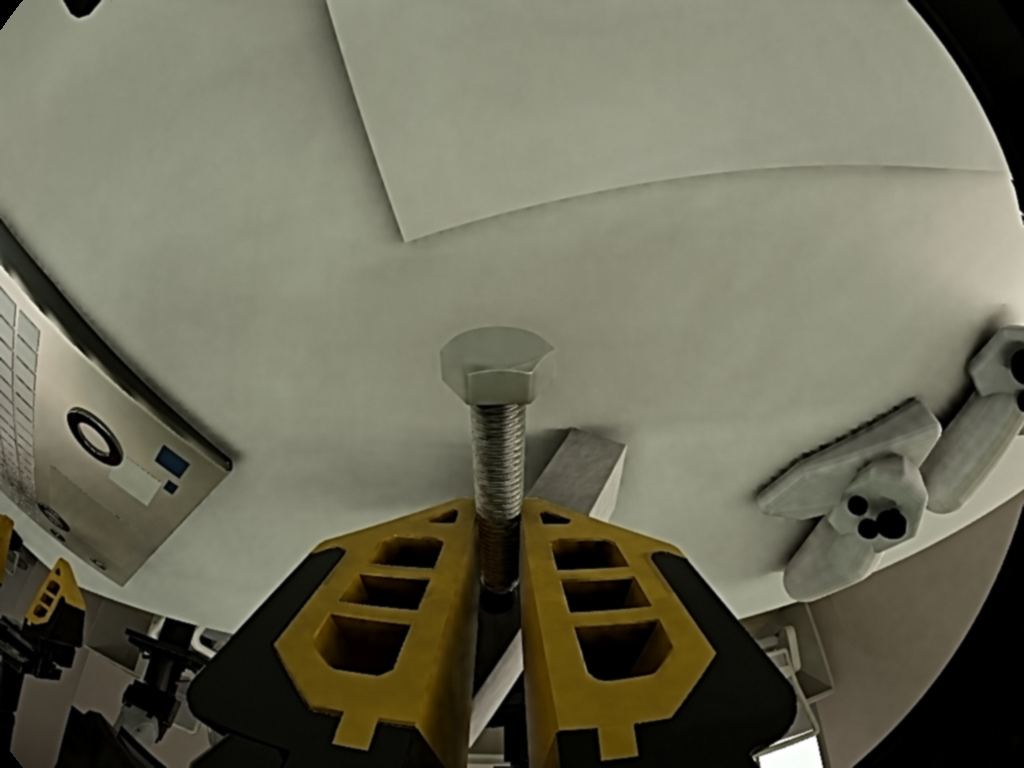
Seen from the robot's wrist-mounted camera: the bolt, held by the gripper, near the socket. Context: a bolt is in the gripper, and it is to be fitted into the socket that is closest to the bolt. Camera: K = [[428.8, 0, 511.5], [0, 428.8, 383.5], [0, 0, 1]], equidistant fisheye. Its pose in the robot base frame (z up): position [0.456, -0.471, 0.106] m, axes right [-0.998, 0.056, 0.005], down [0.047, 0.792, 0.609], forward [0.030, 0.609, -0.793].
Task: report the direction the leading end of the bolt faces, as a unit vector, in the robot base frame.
[0.06, 0.99, 0.14]
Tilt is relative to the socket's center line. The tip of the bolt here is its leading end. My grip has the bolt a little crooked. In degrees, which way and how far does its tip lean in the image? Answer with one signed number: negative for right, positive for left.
5.1°
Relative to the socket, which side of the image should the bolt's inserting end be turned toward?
Right
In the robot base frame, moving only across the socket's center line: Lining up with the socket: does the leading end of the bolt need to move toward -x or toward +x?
+x
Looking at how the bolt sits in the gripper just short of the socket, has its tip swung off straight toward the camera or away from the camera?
Its tip has swung 7.1° toward the camera.
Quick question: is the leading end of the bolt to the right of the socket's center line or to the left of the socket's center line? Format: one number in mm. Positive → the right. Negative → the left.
2
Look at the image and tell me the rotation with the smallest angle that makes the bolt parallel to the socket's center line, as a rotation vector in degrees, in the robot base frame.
[-8, 0, 4]
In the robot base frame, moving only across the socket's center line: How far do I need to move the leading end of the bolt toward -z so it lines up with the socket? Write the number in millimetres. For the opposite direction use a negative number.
-2
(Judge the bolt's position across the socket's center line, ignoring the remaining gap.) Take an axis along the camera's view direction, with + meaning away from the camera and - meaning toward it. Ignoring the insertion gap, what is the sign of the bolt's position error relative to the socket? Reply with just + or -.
+
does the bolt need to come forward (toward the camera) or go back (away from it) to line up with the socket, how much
forward, 2 mm
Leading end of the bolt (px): (500, 579)
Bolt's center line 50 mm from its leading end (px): (498, 407)
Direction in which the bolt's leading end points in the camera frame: [-0.01, 0.87, 0.50]
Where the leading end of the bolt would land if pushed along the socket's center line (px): (501, 587)
